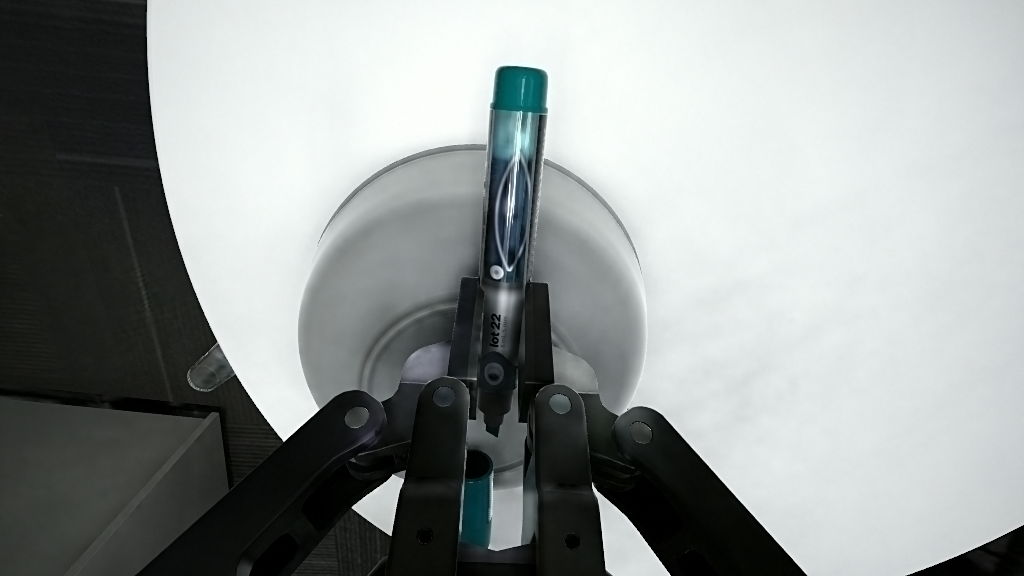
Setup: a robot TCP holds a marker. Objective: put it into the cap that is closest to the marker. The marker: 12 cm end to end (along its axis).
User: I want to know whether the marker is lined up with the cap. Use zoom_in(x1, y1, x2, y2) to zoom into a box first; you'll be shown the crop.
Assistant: zoom_in(390, 350, 570, 530)
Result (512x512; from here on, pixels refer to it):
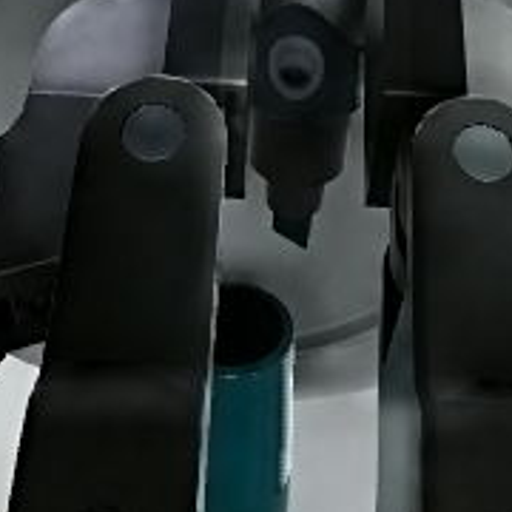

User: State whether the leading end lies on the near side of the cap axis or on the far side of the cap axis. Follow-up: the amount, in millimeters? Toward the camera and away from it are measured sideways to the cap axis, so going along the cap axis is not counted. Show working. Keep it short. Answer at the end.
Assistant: Leading end at (297, 238), cap at (233, 326)
Gap along the axis ≈ 15.7 mm
Pushed straight in, it lands at (289, 330)
Its miss has a component of 1.4 px to the near side
Scale that way ≈ 5.76 px/mm
Offset = 1.4 / 5.76 = 0.2 mm
Answer: 0.2 mm to the near side

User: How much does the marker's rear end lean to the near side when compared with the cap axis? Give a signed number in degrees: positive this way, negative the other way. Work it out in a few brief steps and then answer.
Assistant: Leading end at (297, 238)
30 mm back along its center line: (313, 42)
If it were straight, that would be at (314, 39)
The difference has a component of 2.9 px to the near side
At about 4.64 px/mm, that's 2.9 / 4.64 = 0.6 mm
Its rear end leans asin(0.6 / 30) = 1° that way, so its leading end points to the far side
Answer: +1
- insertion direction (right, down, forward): [-0.08, 0.92, 0.39]
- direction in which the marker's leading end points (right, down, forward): [-0.08, 0.91, 0.41]
